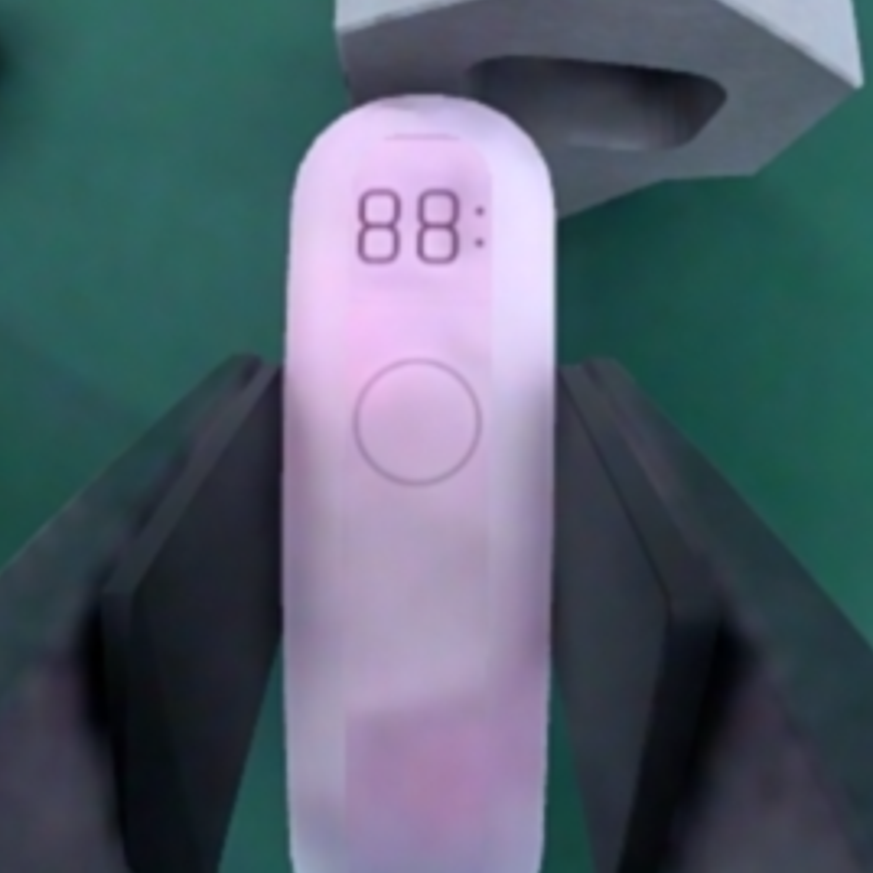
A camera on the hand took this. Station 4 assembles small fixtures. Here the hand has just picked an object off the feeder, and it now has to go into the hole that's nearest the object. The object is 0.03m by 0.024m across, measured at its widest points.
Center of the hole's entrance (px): [586, 107]
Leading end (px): [426, 119]
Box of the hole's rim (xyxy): [455, 55, 725, 150]
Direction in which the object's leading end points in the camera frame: [0.01, -1.00, -0.07]
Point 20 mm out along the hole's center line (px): [587, 257]
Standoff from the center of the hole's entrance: 2.1 mm
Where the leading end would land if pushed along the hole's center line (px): [426, 105]
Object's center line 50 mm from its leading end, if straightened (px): [416, 519]
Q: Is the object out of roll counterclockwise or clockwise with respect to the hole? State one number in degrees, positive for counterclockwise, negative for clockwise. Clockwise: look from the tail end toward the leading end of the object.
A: 1
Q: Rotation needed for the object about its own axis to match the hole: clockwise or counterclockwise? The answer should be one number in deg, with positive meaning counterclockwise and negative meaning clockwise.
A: -1
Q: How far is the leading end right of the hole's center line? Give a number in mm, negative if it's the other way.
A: -19.8
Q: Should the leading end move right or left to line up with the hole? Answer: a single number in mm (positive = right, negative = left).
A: 19.8
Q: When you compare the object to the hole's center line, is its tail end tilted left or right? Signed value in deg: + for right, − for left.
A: 1
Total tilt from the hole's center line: 2°
